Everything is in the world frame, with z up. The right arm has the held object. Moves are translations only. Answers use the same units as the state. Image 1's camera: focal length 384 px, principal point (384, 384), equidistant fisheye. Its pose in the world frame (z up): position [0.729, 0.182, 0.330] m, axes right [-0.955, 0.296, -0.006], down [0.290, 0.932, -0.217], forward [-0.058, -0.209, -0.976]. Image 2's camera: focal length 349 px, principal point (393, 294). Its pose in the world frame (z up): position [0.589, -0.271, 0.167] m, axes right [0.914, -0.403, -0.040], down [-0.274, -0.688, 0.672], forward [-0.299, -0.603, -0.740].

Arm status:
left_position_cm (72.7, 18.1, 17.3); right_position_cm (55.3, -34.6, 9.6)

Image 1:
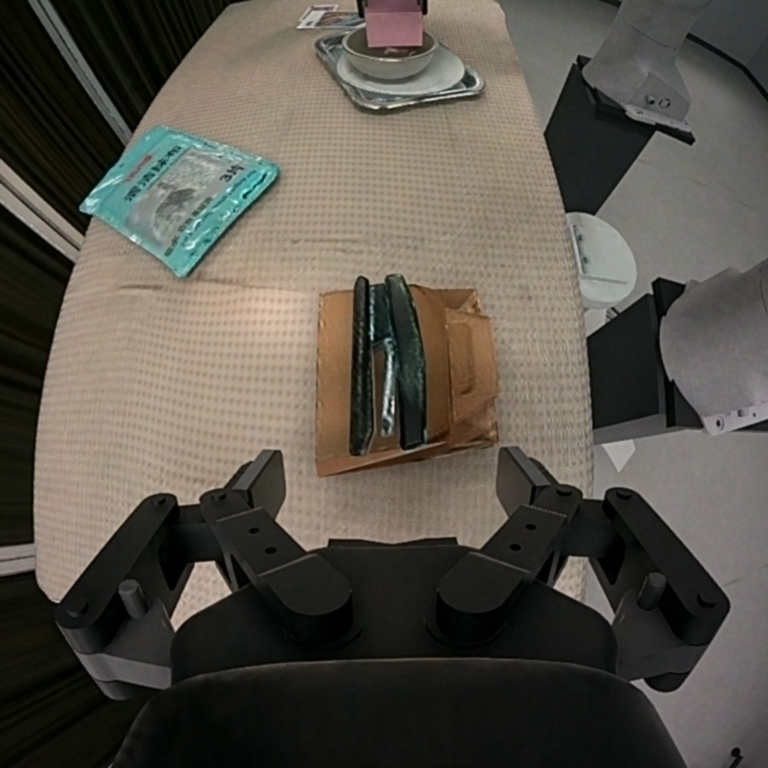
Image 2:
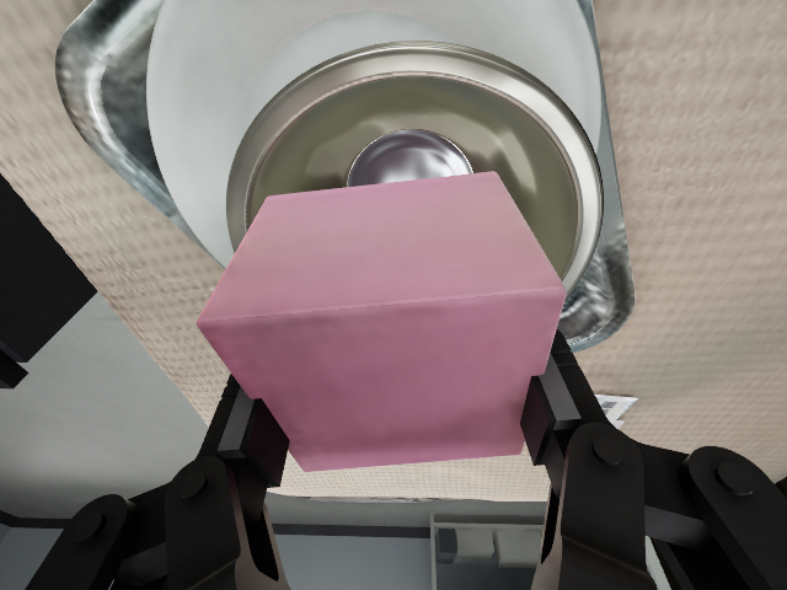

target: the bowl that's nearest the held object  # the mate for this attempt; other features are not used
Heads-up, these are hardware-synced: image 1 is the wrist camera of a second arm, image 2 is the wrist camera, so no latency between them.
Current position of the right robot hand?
(55.3, -34.6, 9.6)
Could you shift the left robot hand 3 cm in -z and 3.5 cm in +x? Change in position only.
(3.5, 0.0, -3.0)
